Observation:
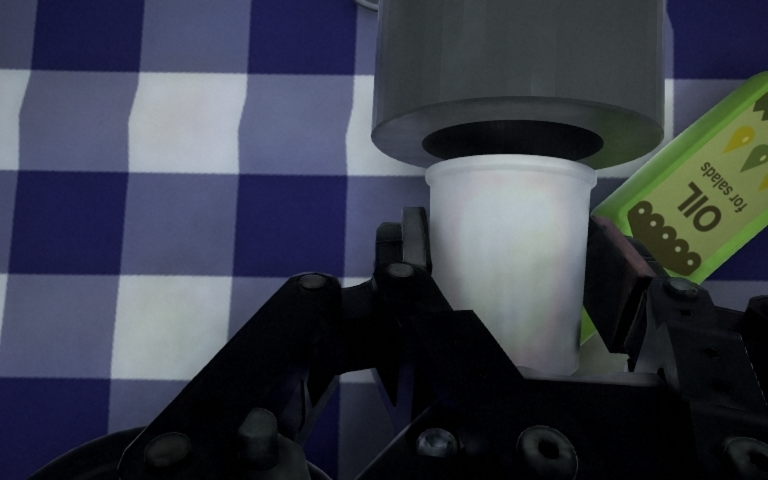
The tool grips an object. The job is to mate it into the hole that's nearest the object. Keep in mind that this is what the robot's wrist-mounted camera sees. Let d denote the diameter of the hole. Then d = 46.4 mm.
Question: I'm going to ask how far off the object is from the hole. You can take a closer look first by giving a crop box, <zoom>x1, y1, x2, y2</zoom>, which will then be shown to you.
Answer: <zoom>340, 60, 690, 410</zoom>
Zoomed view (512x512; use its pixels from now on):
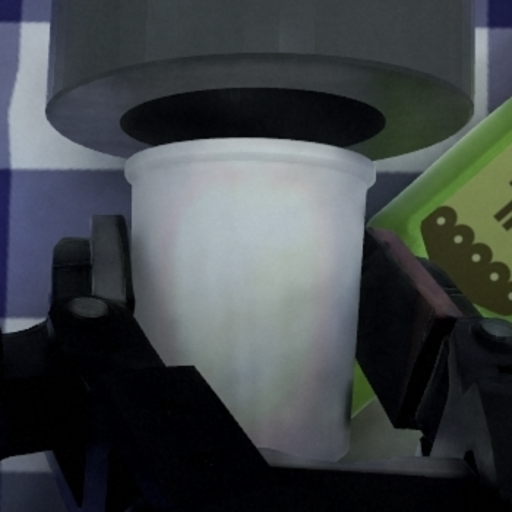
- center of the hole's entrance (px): [248, 127]
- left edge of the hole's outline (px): [120, 127]
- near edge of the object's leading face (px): [247, 136]
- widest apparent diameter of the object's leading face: 249 px
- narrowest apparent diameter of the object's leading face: 56 px
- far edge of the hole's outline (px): [247, 157]
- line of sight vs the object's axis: 77.1°
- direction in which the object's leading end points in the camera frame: [0.06, -0.99, 0.11]
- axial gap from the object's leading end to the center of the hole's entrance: 5.8 mm
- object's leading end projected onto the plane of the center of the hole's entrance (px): [247, 138]
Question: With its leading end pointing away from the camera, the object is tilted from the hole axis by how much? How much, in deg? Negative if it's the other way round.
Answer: 0.4
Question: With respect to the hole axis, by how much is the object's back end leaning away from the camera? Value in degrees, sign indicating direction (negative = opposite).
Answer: -0.4
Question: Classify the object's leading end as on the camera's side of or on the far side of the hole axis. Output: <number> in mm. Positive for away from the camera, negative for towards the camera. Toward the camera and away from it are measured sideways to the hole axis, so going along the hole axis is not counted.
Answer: 7.9
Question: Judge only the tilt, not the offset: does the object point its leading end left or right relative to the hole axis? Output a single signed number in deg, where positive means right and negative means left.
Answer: 0.4
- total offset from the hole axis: 7.9 mm
